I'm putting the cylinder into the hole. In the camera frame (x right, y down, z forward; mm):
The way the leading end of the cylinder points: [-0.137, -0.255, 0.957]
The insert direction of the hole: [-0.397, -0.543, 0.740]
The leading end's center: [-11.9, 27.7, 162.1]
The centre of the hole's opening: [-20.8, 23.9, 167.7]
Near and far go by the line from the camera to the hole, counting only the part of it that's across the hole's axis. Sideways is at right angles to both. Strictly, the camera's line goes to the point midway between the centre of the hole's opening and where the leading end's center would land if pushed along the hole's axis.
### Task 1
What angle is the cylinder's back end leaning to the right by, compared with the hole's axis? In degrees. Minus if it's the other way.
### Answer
-8
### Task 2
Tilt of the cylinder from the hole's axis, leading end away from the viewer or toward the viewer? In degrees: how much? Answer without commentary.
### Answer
Away, 24 deg
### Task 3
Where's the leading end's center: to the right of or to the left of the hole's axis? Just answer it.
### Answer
Right
